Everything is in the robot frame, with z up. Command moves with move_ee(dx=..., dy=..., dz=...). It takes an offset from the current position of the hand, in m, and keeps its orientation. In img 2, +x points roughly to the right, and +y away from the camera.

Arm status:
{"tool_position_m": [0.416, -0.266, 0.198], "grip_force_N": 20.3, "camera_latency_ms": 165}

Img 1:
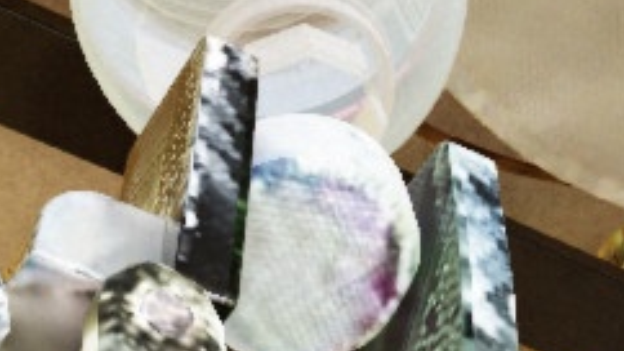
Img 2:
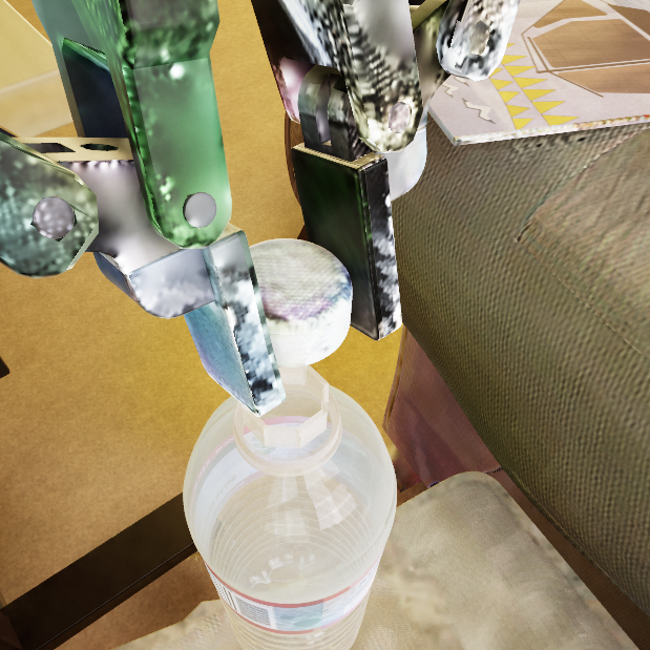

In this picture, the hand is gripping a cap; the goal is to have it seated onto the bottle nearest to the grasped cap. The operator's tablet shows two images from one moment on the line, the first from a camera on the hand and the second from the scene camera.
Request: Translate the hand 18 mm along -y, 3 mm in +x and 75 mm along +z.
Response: move_ee(dx=0.003, dy=-0.018, dz=0.075)

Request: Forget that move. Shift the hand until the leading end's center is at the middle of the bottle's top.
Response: move_ee(dx=0.000, dy=-0.004, dz=-0.023)
